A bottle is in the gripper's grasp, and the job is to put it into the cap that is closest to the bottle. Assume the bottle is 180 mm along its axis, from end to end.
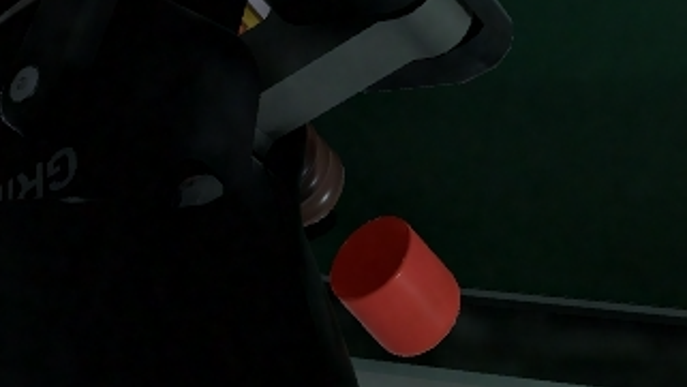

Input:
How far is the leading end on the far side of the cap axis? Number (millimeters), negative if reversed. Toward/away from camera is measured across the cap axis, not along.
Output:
-8.8

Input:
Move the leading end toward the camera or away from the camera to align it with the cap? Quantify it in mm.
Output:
Away, 8.8 mm

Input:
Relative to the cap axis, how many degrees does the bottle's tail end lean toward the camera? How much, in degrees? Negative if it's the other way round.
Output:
14
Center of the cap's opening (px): (369, 256)
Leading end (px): (307, 189)
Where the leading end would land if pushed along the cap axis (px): (381, 272)
